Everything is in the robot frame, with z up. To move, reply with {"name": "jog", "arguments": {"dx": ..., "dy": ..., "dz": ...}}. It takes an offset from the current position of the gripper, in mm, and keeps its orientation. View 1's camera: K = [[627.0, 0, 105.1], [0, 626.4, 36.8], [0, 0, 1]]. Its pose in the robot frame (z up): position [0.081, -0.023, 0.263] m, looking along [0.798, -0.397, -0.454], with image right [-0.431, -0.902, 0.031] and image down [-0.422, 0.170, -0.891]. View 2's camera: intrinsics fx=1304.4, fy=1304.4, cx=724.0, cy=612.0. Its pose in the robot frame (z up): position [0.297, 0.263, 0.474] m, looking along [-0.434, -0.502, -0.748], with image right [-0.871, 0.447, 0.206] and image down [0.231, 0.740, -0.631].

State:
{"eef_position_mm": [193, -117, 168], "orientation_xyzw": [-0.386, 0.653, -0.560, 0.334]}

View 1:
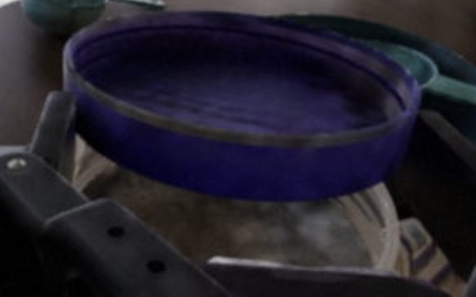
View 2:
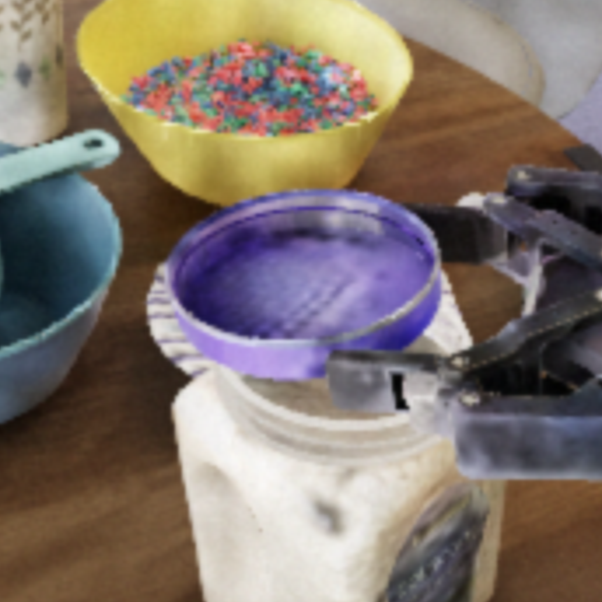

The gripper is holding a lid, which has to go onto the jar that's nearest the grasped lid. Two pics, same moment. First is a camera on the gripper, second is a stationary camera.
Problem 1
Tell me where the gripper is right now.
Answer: [193, -117, 168]
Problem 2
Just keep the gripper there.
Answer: {"name": "jog", "arguments": {"dx": 0, "dy": 0, "dz": 0}}
